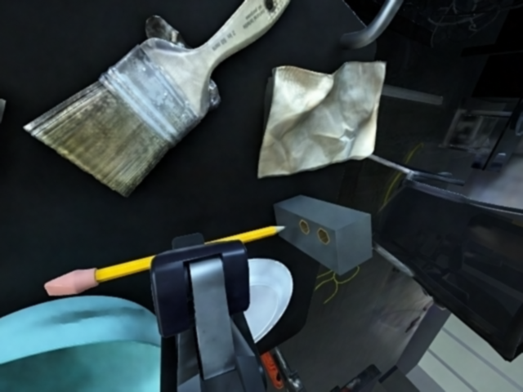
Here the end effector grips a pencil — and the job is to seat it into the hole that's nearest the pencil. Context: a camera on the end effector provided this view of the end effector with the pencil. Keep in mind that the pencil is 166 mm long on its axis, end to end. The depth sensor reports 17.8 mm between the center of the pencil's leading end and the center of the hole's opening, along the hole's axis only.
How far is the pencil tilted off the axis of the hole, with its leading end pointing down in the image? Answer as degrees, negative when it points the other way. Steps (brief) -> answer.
Leading end at (286,226)
50 mm back along its center line: (236,239)
If it were straight, that would be at (237,247)
The difference has a component of 6.5 px up in the image
At about 1.22 px/mm, that's 6.5 / 1.22 = 5.3 mm
Its back end leans asin(5.3 / 50) = 6° that way, so its leading end points down in the image
Answer: +6
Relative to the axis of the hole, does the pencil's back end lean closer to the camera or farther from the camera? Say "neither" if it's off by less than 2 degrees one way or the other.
Closer
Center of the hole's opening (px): (304,227)
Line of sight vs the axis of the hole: 59 degrees
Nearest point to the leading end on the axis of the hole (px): (289,233)
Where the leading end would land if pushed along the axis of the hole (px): (301,220)
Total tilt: 9 degrees
